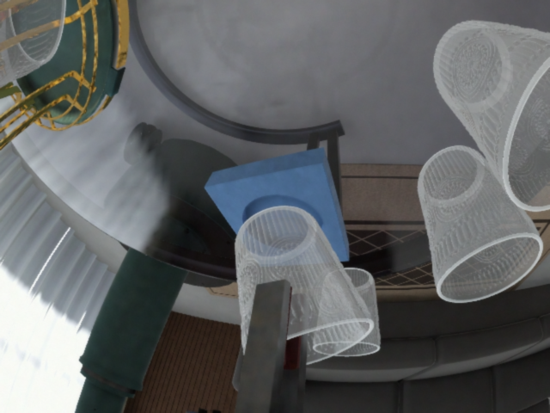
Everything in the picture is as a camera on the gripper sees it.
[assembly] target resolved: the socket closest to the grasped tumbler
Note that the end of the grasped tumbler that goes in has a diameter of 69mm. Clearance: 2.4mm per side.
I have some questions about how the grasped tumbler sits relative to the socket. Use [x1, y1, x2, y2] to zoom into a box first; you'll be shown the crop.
[100, 50, 430, 380]
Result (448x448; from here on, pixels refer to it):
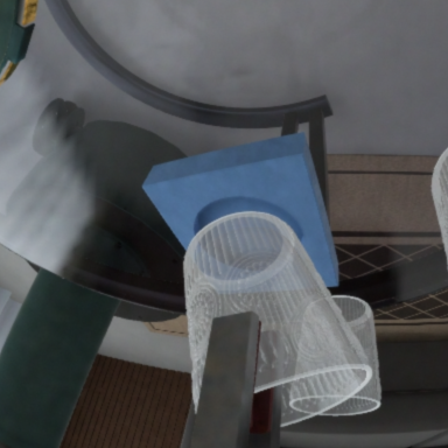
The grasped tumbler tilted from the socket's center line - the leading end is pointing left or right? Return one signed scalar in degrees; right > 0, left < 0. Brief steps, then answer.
Leading end at [239, 251]
50 mm back along its center line: [261, 321]
If it were straight, that would be at [223, 326]
The difference has a component of 36.4 px right
At about 1.98 px/mm, that's 36.4 / 1.98 = 18.4 mm
Its back end leans asin(18.4 / 50) = 22° that way, so its leading end points left
=> -22
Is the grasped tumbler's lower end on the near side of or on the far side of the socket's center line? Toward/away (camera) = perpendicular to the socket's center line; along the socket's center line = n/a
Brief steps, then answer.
Leading end at [239, 251], socket at [247, 238]
Gap along the axis ≈ 20.5 mm
Pushed straight in, it lands at [245, 226]
Its miss has a component of 11.0 px to the near side
Scale that way ≈ 1.01 px/mm
Offset = 11.0 / 1.01 = 10.9 mm
=> Near side
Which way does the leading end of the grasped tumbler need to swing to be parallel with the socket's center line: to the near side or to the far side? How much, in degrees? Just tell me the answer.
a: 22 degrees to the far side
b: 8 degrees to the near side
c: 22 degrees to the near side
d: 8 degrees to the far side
b
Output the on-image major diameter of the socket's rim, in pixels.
111 px
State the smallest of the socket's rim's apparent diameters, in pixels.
72 px
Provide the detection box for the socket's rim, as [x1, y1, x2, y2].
[193, 196, 303, 270]
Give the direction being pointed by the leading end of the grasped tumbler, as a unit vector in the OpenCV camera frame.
[-0.22, -0.63, 0.74]
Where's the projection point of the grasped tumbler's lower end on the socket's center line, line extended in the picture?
[242, 262]
